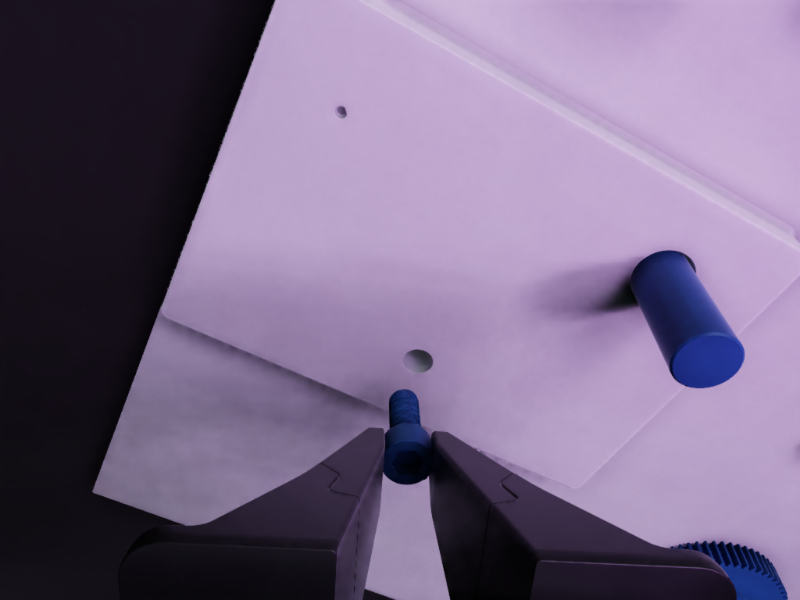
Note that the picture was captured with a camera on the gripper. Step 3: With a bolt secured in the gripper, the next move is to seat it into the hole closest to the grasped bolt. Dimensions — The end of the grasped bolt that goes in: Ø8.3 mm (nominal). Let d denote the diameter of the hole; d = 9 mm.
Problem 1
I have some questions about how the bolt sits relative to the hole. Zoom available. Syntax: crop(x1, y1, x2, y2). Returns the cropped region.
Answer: crop(290, 300, 530, 540)
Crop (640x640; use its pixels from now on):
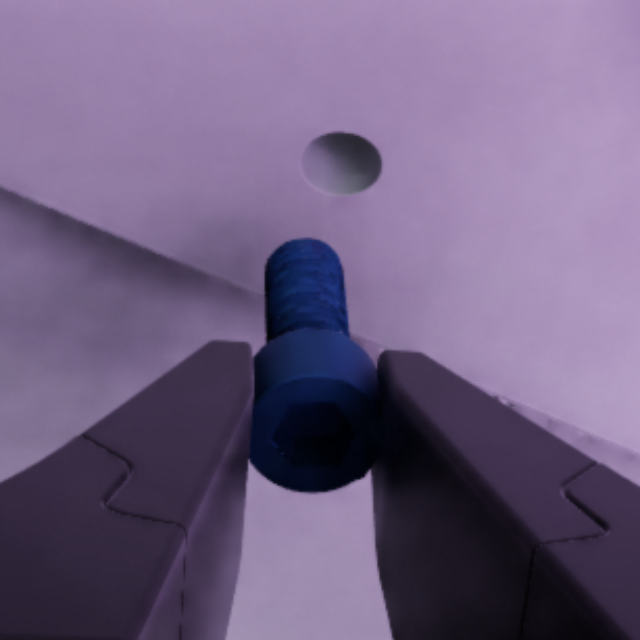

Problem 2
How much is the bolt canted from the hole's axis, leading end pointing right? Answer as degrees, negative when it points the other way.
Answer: -5

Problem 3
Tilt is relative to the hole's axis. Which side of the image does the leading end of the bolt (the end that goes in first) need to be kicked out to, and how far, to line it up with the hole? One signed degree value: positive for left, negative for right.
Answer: -5°

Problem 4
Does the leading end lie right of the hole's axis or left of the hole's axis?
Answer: Left

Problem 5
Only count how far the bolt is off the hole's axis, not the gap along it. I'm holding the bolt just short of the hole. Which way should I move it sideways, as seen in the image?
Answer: Right.

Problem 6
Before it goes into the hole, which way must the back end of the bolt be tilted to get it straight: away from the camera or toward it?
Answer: The back end must be tilted 11° away from the camera.

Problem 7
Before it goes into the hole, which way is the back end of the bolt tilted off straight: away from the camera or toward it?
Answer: The back end is tilted 11° toward the camera.

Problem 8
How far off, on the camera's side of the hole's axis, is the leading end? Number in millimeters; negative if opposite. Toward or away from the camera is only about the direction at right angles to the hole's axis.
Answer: 0
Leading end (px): (303,272)
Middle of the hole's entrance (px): (340,165)
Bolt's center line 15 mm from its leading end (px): (310,354)
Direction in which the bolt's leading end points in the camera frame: [-0.04, -0.38, 0.92]
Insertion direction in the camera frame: [0.06, -0.55, 0.84]
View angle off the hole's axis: 39°
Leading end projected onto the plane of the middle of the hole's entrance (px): (312,165)
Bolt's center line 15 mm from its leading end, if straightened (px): (295,376)
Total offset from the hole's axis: 3 mm
